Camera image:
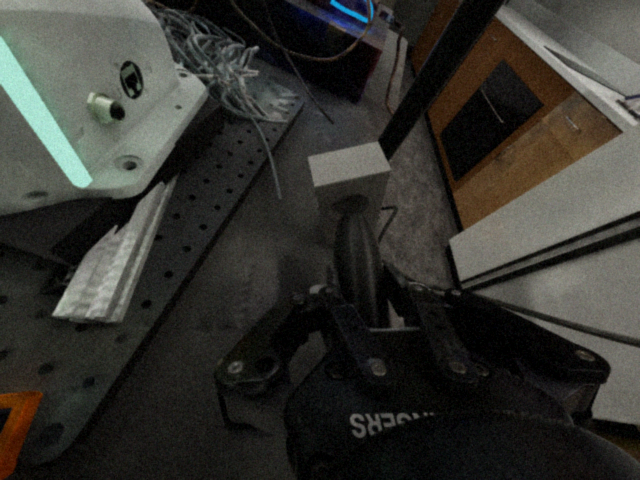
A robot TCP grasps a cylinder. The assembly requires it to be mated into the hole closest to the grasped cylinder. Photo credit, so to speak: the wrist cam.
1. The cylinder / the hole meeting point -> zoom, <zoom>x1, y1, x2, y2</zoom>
<zoom>250, 180, 460, 390</zoom>
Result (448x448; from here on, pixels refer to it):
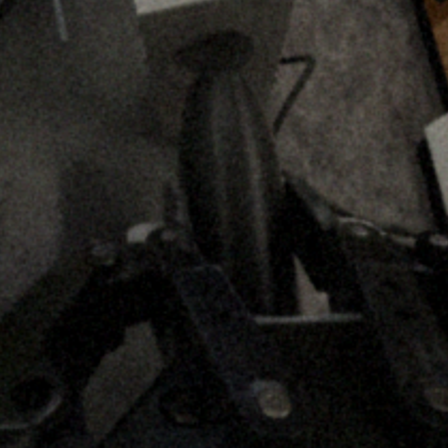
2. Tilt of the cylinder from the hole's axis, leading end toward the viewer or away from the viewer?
Toward
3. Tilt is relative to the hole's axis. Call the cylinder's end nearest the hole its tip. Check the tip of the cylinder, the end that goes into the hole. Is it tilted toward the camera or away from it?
Toward the camera
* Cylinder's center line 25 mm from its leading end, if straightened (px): (235, 136)
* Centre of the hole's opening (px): (211, 59)
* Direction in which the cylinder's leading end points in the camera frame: [-0.04, -0.93, 0.36]
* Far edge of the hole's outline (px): (218, 81)
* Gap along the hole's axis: 12 mm
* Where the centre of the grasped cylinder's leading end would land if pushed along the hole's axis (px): (211, 59)
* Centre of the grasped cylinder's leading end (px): (218, 82)
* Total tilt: 11°
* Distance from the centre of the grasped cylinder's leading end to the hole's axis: 0 mm
